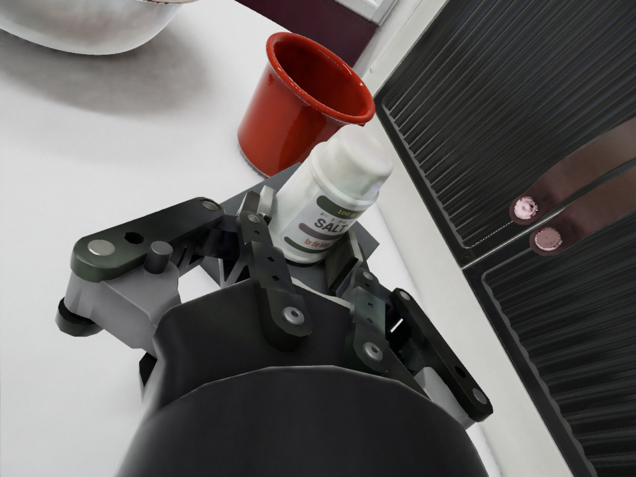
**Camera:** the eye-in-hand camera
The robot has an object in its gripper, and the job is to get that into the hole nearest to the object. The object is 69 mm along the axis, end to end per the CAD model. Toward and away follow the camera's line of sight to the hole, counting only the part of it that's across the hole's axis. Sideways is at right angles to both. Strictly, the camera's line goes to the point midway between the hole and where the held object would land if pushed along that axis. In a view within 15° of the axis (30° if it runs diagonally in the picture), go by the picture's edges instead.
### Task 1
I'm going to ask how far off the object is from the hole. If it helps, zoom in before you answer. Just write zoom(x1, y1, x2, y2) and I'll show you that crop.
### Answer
zoom(170, 120, 360, 310)
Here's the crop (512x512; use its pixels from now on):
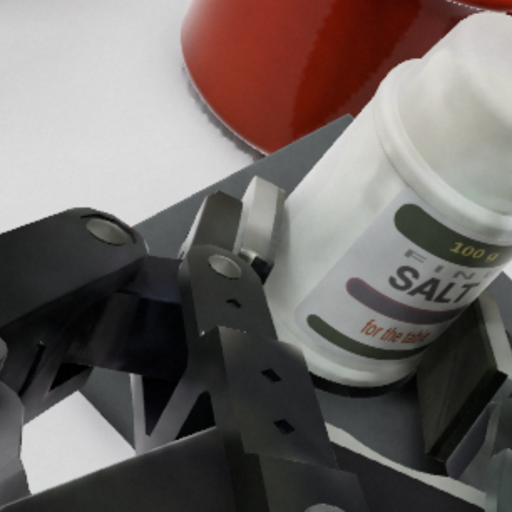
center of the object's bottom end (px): (338, 295)
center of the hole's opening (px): (334, 303)
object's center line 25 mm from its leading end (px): (398, 226)
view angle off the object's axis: 45°
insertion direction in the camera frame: [-0.51, 0.53, 0.68]
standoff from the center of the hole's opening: 2 mm
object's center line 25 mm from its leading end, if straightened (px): (398, 224)
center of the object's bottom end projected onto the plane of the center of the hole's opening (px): (332, 302)

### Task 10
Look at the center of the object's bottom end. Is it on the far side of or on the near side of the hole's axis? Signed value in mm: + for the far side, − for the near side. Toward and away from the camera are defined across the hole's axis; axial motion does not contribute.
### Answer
0

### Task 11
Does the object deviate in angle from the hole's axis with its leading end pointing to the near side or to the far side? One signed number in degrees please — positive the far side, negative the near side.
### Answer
0

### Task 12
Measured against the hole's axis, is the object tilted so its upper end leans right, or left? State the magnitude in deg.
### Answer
0°
